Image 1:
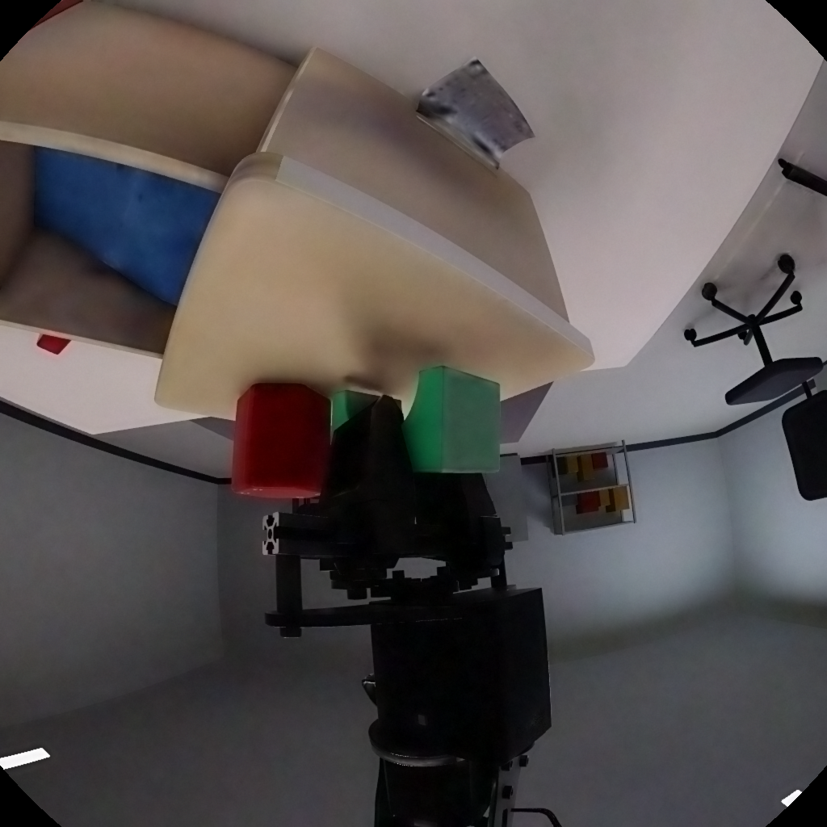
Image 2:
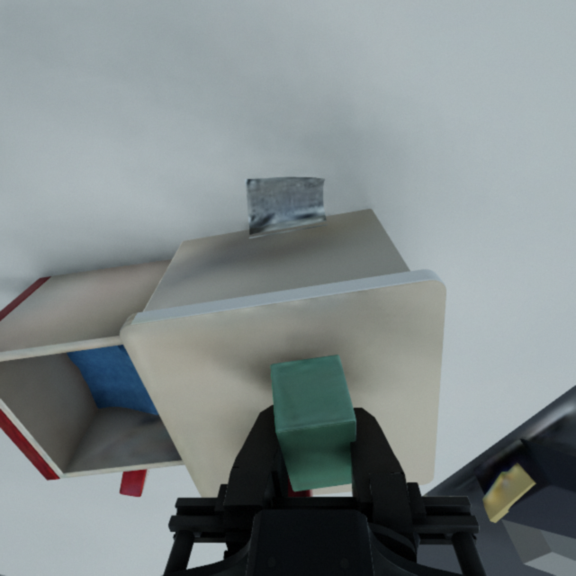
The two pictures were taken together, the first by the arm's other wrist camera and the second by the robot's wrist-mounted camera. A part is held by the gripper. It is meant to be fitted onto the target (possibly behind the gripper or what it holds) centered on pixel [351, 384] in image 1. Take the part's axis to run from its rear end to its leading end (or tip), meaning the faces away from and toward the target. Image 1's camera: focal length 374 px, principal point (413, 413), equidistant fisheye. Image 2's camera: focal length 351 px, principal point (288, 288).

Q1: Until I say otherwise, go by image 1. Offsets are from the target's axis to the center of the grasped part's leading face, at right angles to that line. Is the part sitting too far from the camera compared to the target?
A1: No
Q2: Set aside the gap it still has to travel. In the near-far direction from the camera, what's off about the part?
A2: It's too near the camera.
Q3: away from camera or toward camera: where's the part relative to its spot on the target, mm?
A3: toward camera, 17.3 mm
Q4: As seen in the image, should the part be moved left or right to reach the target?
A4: Left
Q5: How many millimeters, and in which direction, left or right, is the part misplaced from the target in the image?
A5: 22.2 mm, right
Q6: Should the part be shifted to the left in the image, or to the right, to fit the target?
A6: It should be shifted to the left.
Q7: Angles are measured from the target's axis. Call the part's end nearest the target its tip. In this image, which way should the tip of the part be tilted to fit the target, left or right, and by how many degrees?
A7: Left, 4 degrees
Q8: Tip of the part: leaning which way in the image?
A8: Right
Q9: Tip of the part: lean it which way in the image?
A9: Left
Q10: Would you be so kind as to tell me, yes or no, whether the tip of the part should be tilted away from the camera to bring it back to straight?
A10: Yes
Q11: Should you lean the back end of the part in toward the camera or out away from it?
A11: toward
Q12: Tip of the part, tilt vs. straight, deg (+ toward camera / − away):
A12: 10°
